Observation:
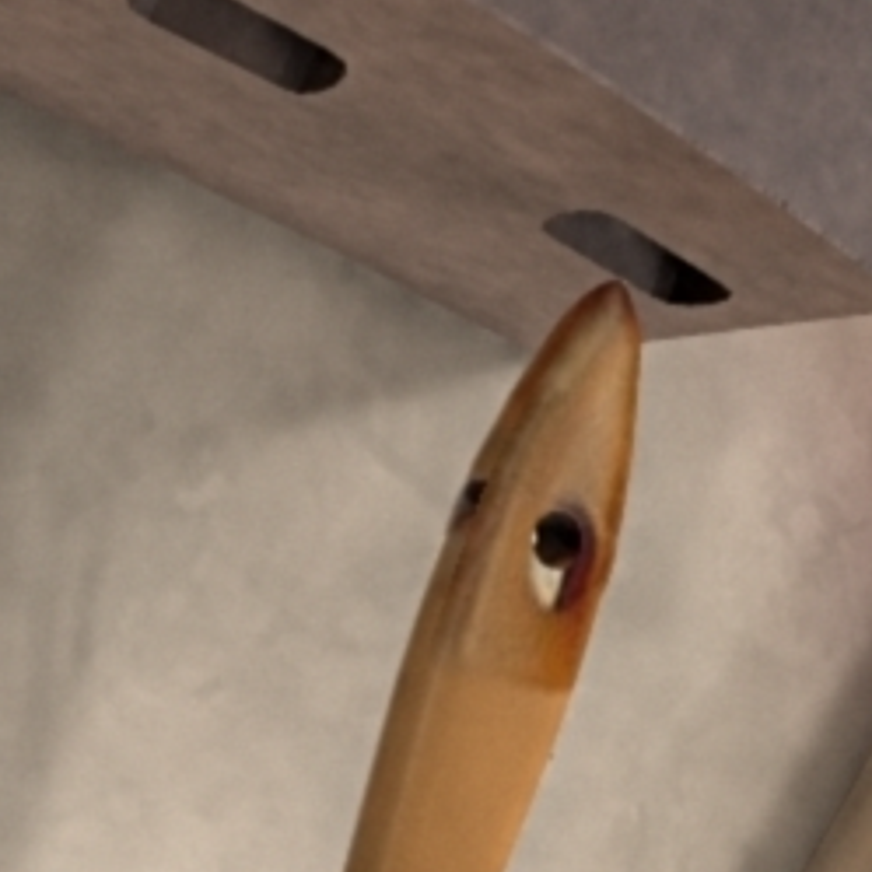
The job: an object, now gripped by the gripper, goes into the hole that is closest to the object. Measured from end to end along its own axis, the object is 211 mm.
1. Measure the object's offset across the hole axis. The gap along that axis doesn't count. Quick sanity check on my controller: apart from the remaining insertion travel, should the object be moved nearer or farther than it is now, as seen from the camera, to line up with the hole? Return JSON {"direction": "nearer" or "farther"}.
{"direction": "farther"}
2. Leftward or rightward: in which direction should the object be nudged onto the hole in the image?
Rightward
